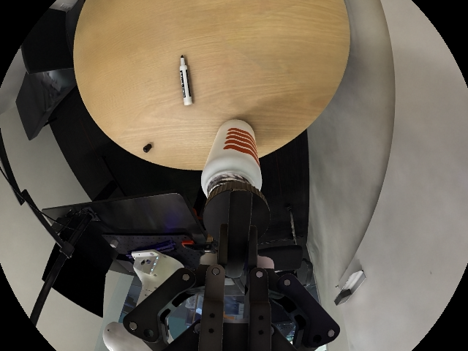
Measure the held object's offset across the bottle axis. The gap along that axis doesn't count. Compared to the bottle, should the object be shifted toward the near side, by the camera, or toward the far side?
Toward the far side, 14.5 mm.

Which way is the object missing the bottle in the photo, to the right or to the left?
It's missing it to the right.

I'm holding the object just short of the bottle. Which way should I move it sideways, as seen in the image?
Left.

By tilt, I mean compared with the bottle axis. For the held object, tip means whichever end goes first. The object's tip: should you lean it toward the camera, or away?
toward

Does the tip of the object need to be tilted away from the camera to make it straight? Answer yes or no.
no
